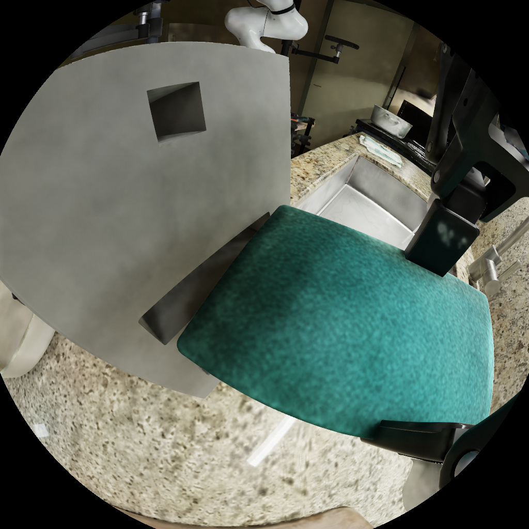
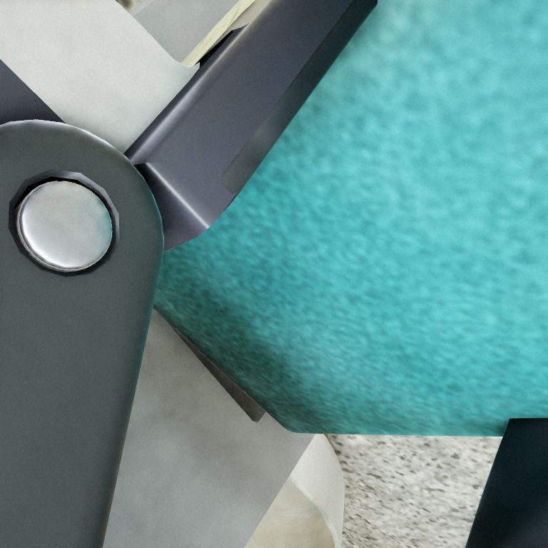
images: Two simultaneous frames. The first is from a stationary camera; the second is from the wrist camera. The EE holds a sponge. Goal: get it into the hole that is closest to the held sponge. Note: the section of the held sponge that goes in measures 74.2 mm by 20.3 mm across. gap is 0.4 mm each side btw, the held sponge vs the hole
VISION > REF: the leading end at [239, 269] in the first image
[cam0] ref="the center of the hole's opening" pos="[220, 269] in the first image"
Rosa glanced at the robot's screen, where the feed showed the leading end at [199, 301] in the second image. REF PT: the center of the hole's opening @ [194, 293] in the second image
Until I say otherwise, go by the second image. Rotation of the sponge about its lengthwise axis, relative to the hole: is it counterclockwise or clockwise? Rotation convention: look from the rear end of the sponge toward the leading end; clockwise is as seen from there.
Counterclockwise

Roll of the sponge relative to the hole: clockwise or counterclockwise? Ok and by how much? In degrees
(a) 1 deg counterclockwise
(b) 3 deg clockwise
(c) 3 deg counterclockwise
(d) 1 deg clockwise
c
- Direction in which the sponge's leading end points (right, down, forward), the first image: [-0.89, -0.37, 0.26]
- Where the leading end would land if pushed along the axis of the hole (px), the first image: [222, 258]
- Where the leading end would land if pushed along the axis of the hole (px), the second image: [177, 299]

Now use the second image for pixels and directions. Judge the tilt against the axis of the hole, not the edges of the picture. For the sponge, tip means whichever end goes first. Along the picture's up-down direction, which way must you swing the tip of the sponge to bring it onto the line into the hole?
Upward

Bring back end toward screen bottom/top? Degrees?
Toward screen bottom, 11°
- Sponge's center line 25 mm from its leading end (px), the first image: [303, 296]
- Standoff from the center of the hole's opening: 9 mm
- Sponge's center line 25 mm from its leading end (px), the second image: [267, 279]
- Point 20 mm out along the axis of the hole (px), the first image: [259, 293]

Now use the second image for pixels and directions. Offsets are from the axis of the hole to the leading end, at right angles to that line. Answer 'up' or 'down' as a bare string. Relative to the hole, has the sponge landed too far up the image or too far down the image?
down

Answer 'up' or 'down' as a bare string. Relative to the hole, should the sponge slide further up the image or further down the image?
up

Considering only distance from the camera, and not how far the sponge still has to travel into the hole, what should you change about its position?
Move it farther from the camera

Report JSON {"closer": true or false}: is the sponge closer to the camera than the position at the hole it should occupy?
{"closer": true}

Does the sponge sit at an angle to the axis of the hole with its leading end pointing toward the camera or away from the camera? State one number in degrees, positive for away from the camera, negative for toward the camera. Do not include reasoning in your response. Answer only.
3
